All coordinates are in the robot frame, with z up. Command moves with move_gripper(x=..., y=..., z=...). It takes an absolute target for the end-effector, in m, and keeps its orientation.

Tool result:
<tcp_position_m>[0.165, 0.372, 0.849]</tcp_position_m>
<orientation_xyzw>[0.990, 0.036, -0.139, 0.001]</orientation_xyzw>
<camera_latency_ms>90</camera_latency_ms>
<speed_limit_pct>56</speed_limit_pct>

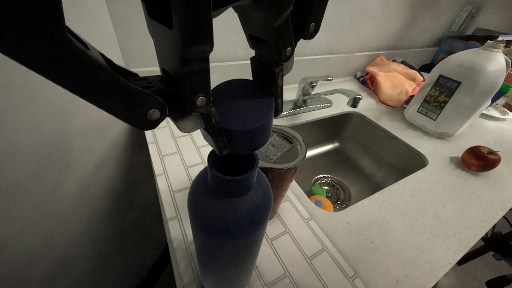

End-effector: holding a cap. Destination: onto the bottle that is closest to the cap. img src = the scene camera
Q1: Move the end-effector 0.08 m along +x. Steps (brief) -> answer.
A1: Now at [0.165, 0.372, 0.849]
Move by [0.080, 0.000, 0.000]
x: 0.165 + 0.080 = 0.245
y: 0.372 + 0.000 = 0.372
z: 0.849 + 0.000 = 0.849
So: move_gripper(x=0.245, y=0.372, z=0.849)
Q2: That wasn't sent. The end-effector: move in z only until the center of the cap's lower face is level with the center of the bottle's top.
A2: move_gripper(x=0.165, y=0.372, z=0.832)
